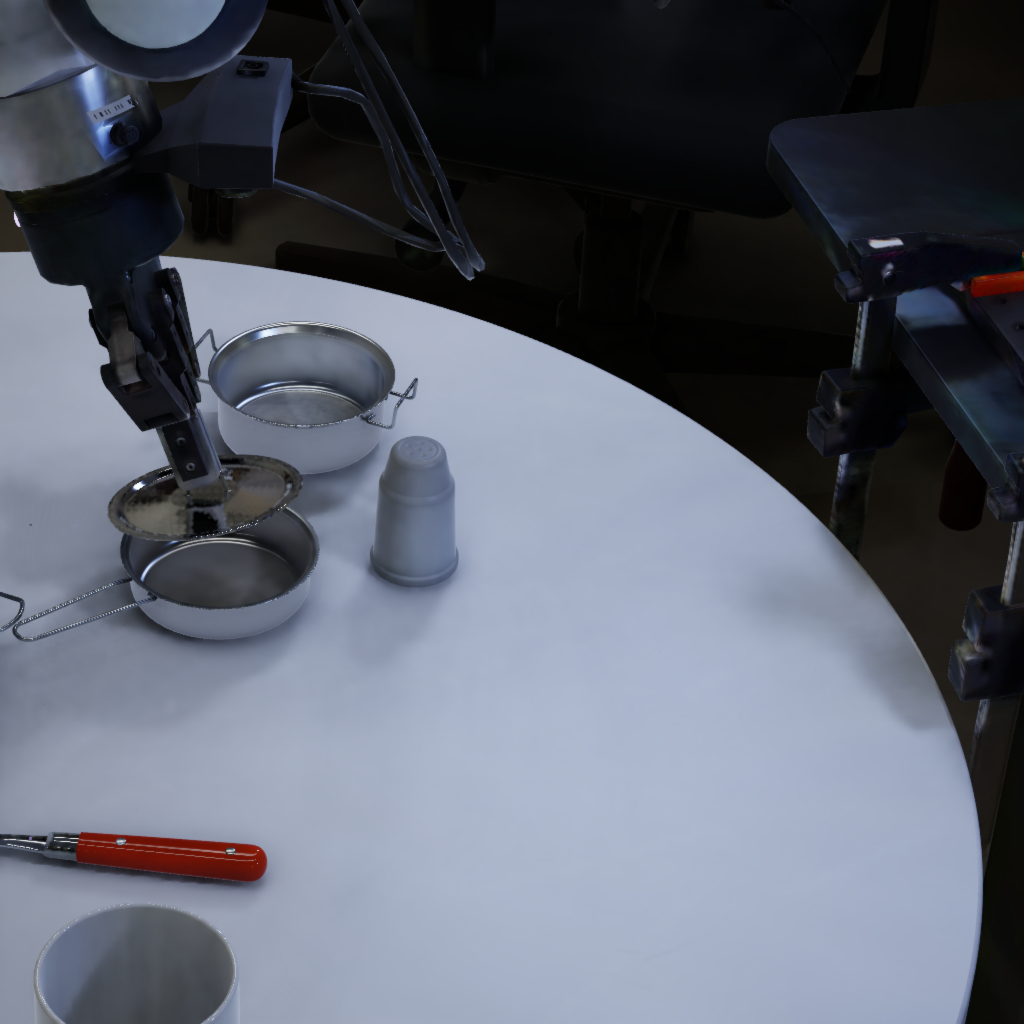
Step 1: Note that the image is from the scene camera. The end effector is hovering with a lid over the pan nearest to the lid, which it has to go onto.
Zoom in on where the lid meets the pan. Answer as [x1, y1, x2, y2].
[10, 280, 440, 710]
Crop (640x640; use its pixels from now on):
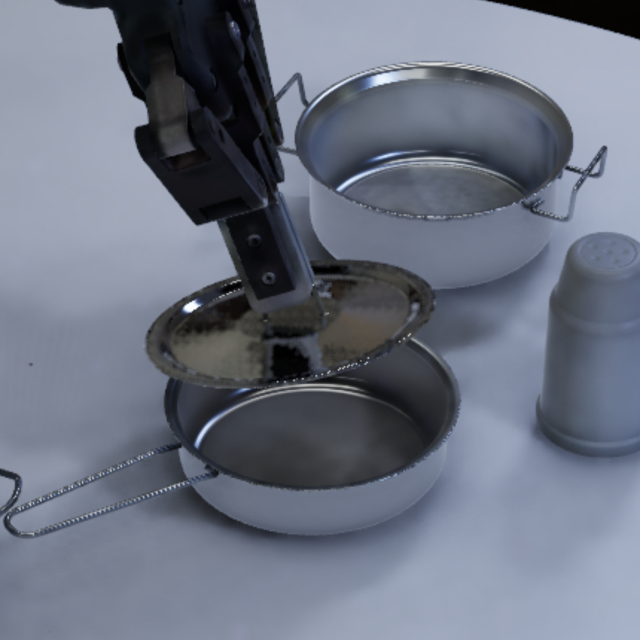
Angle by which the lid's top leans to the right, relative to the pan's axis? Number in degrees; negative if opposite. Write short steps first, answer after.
Lower end at [294, 323]
10 mm back along its center line: [289, 296]
If it were straight, that would be at [294, 299]
The difference has a component of 4.8 px to the left
At about 2.99 px/mm, that's 4.8 / 2.99 = 1.6 mm
Its top leans asin(1.6 / 10) = 9° that way, so its lower end points to the right
Answer: -9
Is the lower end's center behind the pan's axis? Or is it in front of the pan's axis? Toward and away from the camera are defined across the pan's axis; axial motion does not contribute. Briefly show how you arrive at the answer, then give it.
Lower end at [294, 323], pan at [312, 398]
Gap along the axis ≈ 21.8 mm
Pushed straight on, it lands at [294, 375]
Its miss has a component of 23.6 px away from the viewer
Scale that way ≈ 1.79 px/mm
Offset = 23.6 / 1.79 = 13.2 mm
Answer: behind
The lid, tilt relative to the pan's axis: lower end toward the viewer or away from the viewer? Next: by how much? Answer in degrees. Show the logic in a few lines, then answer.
Lower end at [294, 323]
10 mm back along its center line: [289, 296]
If it were straight, that would be at [294, 299]
The difference has a component of 3.8 px away from the viewer
At about 1.76 px/mm, that's 3.8 / 1.76 = 2.2 mm
Its top leans asin(2.2 / 10) = 13° that way, so its lower end points toward the viewer
Answer: toward, 13 degrees
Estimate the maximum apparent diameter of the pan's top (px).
298 px
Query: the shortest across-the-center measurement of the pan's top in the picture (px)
177 px
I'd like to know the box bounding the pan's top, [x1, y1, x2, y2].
[163, 312, 461, 489]
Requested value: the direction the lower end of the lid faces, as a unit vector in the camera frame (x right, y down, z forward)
[0.13, 0.90, 0.42]
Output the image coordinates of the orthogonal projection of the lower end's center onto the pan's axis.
[312, 346]
